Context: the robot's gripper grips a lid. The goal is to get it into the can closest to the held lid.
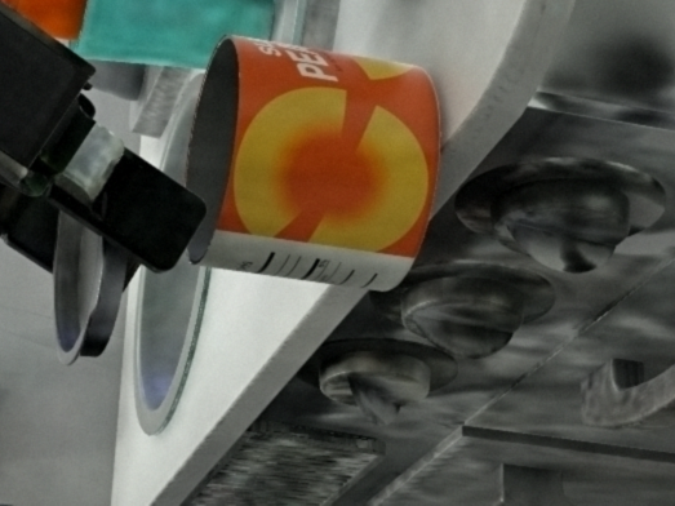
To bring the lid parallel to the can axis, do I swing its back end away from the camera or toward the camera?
Away

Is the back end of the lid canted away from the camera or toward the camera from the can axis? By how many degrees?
3.7° toward

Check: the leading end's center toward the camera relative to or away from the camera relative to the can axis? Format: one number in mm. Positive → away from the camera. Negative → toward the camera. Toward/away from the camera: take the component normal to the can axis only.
6.0

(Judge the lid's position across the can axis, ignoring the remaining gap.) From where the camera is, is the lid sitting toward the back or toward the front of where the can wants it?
back

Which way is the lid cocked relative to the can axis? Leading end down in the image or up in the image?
Up

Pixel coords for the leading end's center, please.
(105, 246)

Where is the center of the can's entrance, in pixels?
(211, 149)

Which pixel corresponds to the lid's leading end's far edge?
(84, 240)

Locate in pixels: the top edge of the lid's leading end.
(117, 137)

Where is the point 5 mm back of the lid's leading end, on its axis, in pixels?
(87, 245)

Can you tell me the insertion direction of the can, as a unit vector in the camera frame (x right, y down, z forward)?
[0.97, 0.16, 0.20]

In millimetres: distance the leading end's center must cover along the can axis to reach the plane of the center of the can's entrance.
24.0 mm

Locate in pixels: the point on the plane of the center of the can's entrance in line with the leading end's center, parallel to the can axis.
(190, 259)
